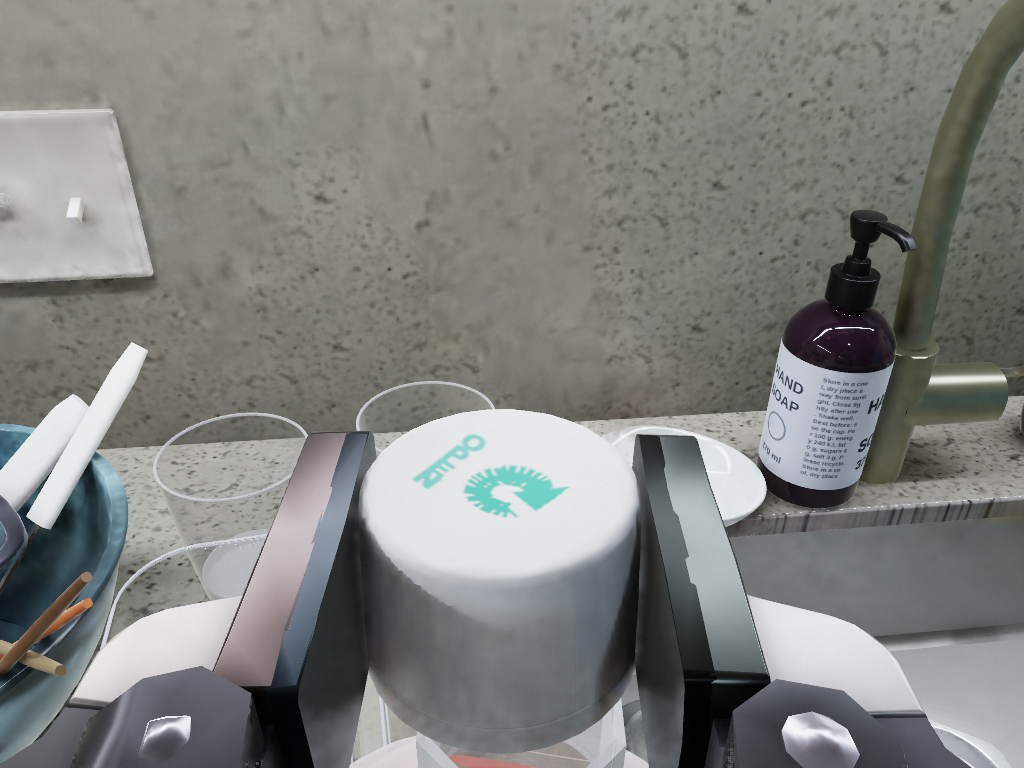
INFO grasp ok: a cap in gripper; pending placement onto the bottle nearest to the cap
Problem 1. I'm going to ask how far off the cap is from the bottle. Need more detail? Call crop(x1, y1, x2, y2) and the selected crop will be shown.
crop(250, 358, 660, 768)
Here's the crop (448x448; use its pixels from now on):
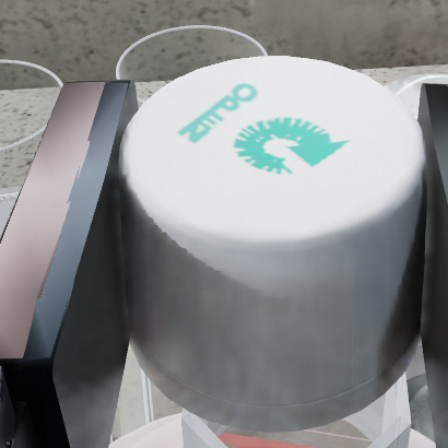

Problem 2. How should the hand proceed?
Shift the cap 2.5 mm right and 1.9 mm towards the camera. Then push it straight on.
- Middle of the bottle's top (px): [296, 380]
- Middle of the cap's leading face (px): [275, 300]
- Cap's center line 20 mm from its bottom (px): [273, 159]

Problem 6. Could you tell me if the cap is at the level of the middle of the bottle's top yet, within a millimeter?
No
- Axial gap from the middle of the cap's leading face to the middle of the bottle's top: 10.9 mm
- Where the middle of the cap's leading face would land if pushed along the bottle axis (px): [275, 365]
